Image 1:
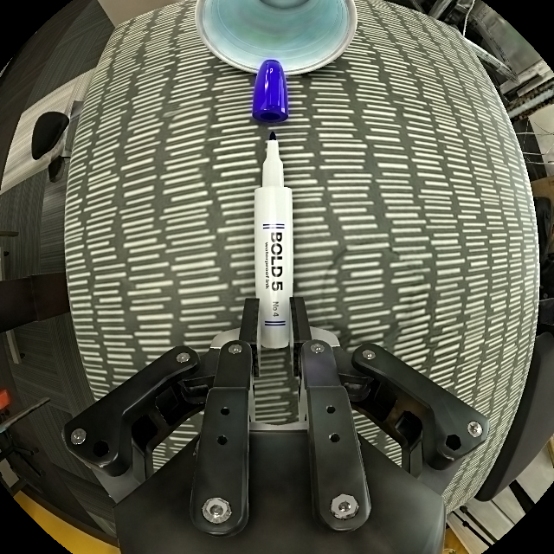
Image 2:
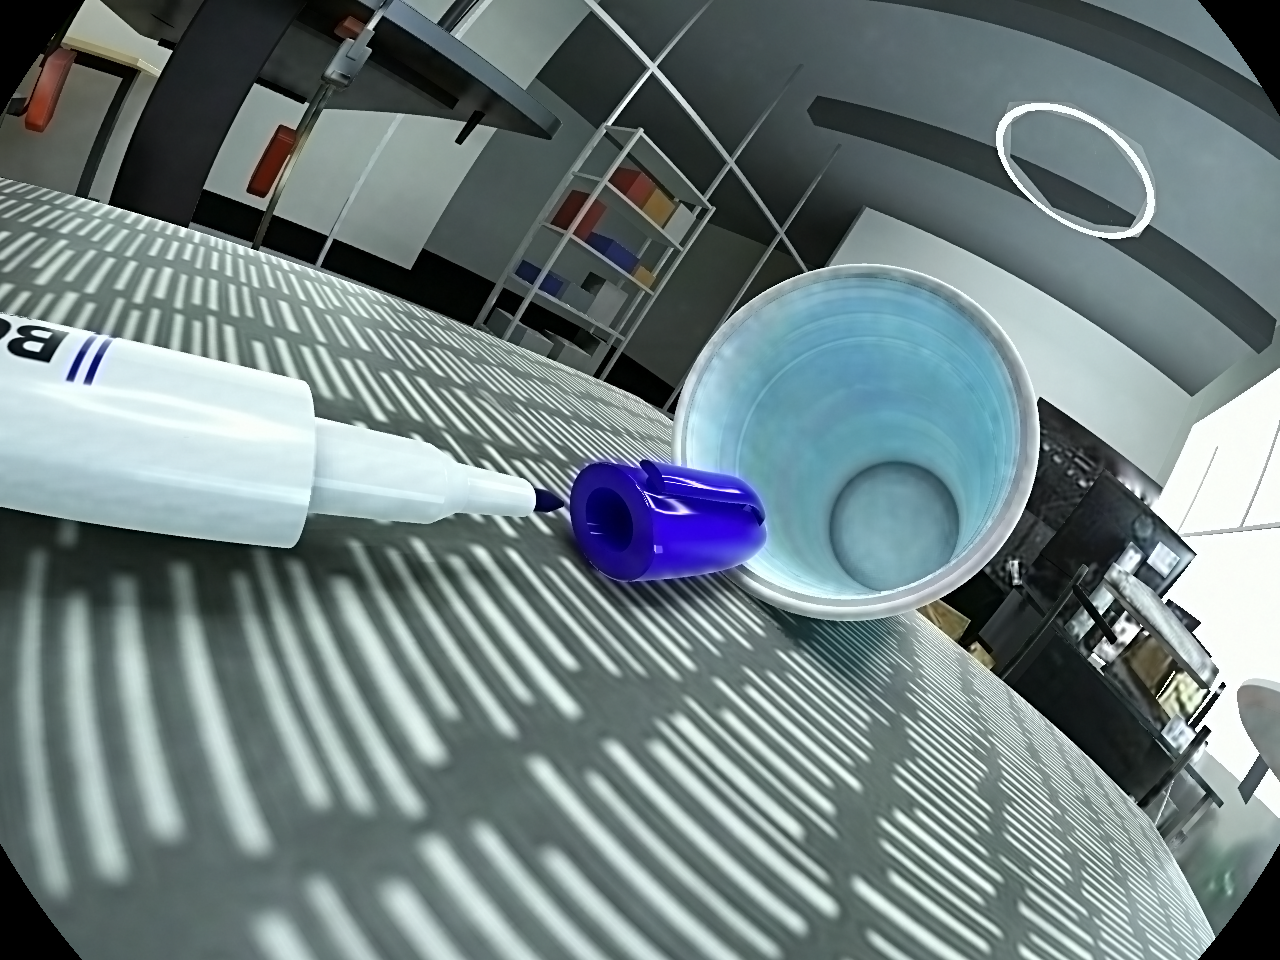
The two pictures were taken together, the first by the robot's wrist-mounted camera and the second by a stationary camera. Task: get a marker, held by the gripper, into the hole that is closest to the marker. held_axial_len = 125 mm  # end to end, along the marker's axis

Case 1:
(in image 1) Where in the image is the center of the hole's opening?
(270, 116)

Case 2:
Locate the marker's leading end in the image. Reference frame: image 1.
(272, 131)

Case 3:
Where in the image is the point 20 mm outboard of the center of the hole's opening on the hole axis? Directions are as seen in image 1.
(270, 143)

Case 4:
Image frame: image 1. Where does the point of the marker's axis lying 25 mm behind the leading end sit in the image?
(273, 168)

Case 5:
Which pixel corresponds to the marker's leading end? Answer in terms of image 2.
(563, 503)

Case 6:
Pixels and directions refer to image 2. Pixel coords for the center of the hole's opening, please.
(609, 519)

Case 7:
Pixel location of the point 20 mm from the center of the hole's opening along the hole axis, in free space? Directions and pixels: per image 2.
(511, 511)

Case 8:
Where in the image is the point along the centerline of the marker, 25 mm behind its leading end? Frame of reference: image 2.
(405, 479)

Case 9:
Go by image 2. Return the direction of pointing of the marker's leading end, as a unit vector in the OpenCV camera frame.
[0.59, 0.14, 0.79]

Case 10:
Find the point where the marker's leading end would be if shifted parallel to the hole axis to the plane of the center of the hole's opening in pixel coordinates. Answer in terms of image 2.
(623, 510)

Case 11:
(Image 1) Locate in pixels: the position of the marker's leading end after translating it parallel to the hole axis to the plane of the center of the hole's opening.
(272, 113)

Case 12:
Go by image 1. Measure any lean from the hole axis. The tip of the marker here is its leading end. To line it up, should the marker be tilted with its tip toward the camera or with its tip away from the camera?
Tilt it 2° with its tip toward the camera.

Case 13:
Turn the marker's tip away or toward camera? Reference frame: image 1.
toward

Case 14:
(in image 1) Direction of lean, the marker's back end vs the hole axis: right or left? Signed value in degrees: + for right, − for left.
1

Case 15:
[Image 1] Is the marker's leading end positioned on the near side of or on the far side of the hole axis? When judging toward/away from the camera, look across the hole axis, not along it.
near side

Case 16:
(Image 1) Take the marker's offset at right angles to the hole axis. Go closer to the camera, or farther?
Farther.

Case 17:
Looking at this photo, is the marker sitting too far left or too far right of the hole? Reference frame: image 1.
It's sitting too far right.

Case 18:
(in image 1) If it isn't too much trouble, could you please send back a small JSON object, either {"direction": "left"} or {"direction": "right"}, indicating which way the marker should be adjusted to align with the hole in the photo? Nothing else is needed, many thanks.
{"direction": "left"}

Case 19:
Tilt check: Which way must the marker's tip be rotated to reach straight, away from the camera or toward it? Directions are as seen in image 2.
The tip must be rotated 2° toward the camera.

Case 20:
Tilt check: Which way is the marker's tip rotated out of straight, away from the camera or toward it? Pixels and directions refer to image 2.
The tip is rotated 2° away from the camera.

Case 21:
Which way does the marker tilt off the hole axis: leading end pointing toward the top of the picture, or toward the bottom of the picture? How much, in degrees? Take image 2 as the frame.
1 degree down
